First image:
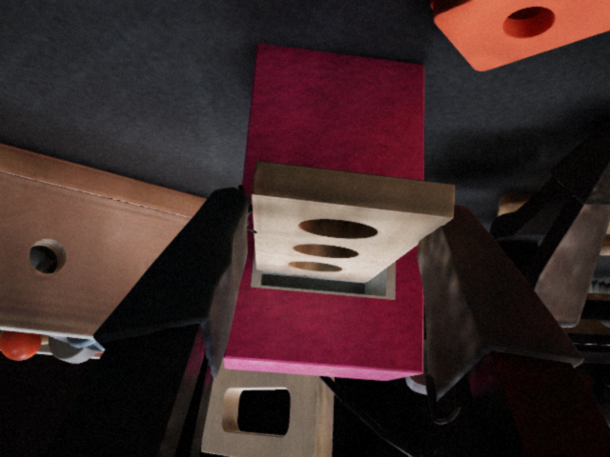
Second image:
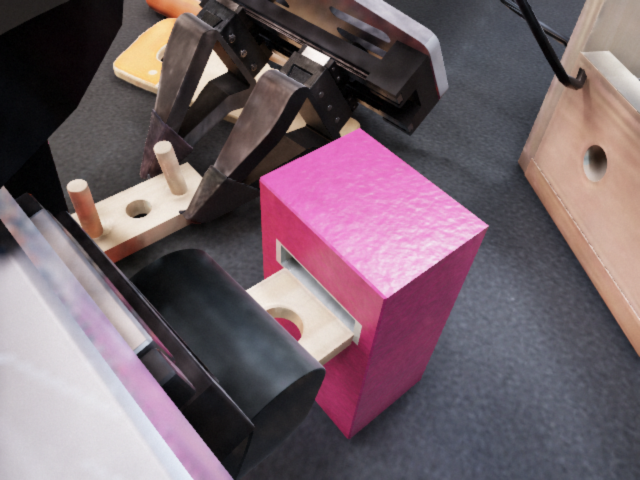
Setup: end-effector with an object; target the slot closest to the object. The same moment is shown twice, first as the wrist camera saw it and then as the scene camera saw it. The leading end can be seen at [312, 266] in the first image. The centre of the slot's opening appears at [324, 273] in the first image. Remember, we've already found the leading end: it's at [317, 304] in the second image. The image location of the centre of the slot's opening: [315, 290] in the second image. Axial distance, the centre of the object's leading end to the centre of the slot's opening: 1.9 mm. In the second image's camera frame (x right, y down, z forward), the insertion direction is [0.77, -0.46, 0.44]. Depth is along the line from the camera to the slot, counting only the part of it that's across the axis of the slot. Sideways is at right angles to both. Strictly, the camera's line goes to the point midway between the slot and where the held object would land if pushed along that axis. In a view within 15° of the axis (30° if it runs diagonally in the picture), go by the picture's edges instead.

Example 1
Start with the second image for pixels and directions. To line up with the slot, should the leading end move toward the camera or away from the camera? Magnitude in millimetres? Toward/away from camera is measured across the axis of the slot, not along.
0.4 mm away
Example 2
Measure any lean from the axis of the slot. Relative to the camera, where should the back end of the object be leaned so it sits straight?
Away from the camera
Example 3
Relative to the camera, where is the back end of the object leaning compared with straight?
Toward the camera
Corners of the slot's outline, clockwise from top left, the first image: [263, 250], [386, 262], [386, 296], [260, 285]
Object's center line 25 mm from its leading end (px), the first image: [322, 247]
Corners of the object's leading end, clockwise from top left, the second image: [286, 266], [354, 334], [351, 344], [284, 277]
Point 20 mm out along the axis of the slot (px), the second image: [257, 327]
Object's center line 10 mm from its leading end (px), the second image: [290, 322]
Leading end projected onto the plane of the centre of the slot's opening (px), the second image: [323, 300]
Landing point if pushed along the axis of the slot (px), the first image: [311, 267]
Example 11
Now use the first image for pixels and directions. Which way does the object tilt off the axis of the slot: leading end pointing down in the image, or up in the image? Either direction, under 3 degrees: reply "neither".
Up
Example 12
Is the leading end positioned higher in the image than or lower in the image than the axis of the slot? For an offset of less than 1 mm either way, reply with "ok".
Higher
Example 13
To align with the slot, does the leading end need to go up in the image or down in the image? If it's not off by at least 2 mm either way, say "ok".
ok
